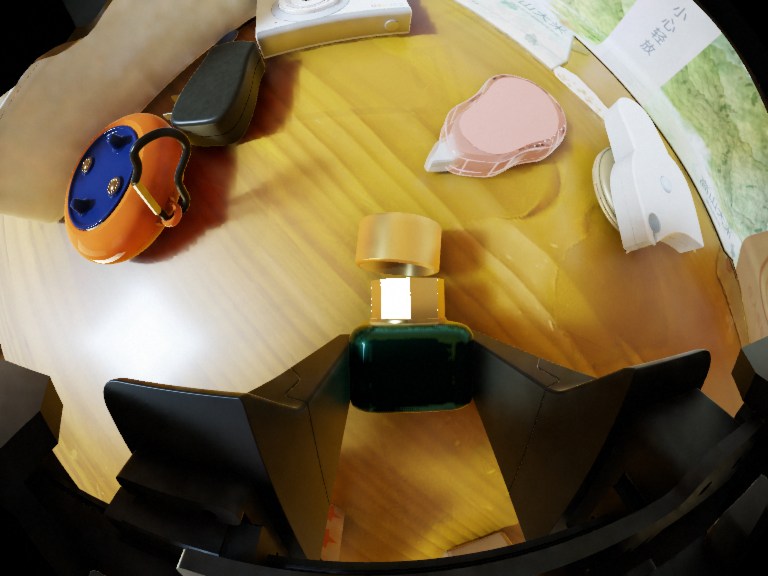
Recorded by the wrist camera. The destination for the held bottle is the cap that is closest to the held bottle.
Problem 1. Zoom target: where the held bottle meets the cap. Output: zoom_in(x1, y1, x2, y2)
zoom_in(320, 220, 530, 430)
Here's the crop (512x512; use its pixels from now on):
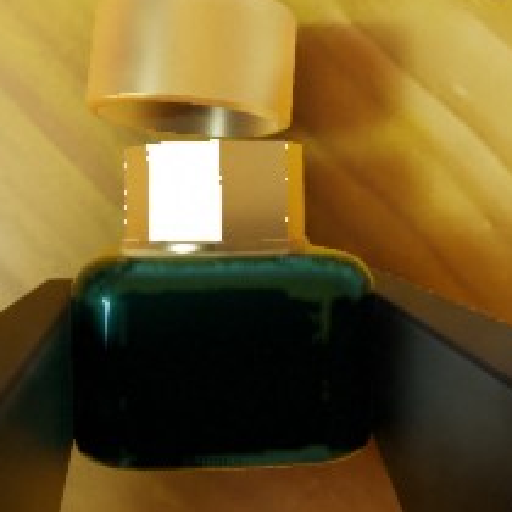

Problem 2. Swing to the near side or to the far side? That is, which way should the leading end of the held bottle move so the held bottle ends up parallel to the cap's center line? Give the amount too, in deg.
3° to the far side

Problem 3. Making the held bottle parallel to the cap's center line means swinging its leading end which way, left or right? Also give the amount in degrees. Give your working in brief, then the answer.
Leading end at (213, 144)
30 mm back along its center line: (215, 352)
If it were straight, that would be at (194, 353)
The difference has a component of 21.7 px right
At about 7.0 px/mm, that's 21.7 / 7.0 = 3.1 mm
Its back end leans asin(3.1 / 30) = 6° that way, so its leading end points left
So: 6° right

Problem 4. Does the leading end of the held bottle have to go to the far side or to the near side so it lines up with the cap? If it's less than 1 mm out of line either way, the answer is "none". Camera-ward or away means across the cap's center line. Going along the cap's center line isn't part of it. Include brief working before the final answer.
Leading end at (213, 144), cap at (187, 120)
Gap along the axis ≈ 3.7 mm
Pushed straight in, it lands at (215, 118)
Its miss has a component of 4.1 px to the near side
Scale that way ≈ 1.18 px/mm
Offset = 4.1 / 1.18 = 3.5 mm
So: Far side

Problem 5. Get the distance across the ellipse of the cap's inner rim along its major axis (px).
180

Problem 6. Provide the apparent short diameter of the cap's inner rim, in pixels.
31

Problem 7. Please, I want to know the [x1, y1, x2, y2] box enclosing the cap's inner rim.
[97, 101, 276, 136]

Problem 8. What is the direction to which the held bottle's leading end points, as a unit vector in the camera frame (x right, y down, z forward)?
[-0.01, -1.00, 0.06]
